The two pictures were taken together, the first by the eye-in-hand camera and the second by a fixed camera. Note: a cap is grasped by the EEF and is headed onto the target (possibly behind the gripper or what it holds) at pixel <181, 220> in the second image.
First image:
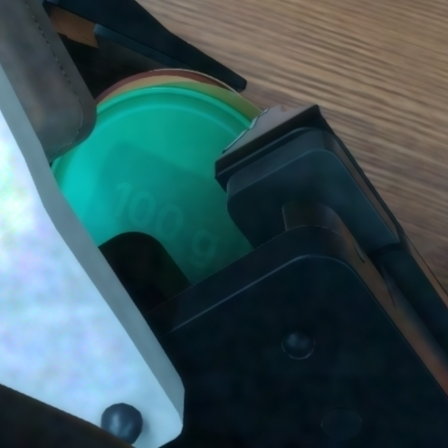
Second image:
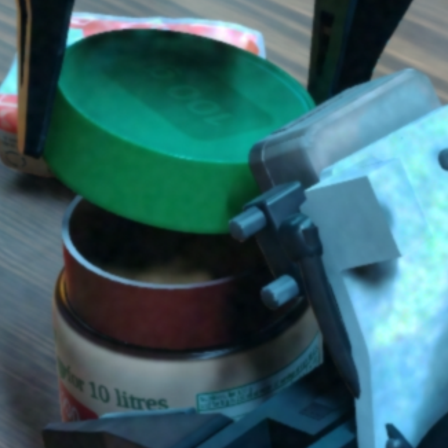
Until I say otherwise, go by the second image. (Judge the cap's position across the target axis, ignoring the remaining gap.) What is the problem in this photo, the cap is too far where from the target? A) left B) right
A
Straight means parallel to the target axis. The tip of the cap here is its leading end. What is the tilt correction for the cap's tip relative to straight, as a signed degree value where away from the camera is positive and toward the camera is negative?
+2°
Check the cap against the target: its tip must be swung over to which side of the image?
Right
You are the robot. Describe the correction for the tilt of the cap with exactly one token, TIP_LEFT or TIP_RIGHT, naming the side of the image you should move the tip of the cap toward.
TIP_RIGHT
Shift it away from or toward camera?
Toward
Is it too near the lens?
No
